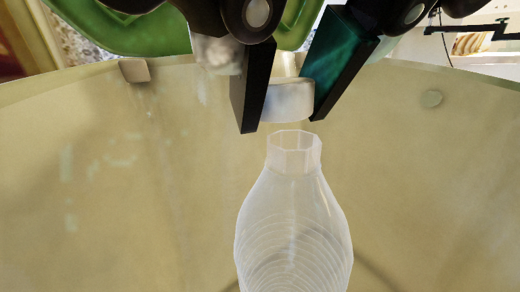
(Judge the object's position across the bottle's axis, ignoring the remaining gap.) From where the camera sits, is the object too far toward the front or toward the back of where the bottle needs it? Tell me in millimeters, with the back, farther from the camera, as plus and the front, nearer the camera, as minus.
+8 mm
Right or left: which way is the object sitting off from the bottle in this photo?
left
